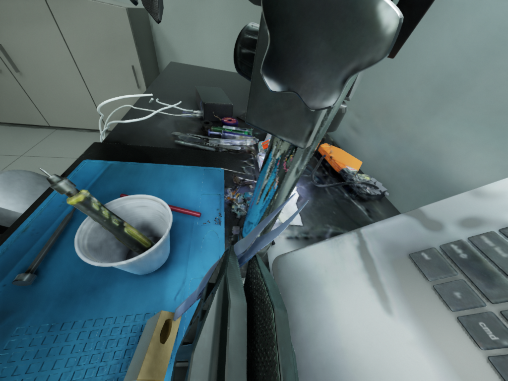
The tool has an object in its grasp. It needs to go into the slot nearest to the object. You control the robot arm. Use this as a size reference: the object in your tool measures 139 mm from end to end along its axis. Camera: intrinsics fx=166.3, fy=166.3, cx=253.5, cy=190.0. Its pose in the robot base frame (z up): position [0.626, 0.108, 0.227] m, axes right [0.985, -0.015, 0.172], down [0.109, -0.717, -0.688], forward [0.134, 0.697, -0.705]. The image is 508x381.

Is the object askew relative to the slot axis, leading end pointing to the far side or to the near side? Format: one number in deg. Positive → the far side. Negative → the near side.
-2
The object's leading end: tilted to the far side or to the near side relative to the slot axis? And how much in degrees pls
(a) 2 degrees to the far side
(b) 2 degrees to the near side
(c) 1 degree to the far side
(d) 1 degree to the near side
b
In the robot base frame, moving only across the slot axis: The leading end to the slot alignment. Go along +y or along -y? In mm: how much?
9 mm -y
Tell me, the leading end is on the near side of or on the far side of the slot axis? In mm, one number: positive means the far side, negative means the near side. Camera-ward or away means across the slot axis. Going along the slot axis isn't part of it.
7
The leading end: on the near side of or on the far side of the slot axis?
far side
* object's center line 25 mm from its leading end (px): (188, 302)
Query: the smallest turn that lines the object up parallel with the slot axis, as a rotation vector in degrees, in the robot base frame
[5, 1, -3]
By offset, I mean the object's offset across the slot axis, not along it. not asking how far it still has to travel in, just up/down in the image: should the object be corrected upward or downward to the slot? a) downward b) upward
a
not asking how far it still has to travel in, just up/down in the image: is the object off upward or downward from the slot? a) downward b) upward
b
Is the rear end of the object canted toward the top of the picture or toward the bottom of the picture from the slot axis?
up
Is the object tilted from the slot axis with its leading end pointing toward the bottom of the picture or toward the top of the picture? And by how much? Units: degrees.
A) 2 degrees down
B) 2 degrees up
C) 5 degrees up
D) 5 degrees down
D
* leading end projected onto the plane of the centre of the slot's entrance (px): (174, 315)
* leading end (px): (174, 314)
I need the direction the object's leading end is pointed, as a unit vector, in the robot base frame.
[-0.45, -0.16, -0.88]
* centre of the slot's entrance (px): (166, 330)
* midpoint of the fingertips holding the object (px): (240, 250)
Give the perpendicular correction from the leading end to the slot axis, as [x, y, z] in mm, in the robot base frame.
[-2.4, -9.5, 2.0]
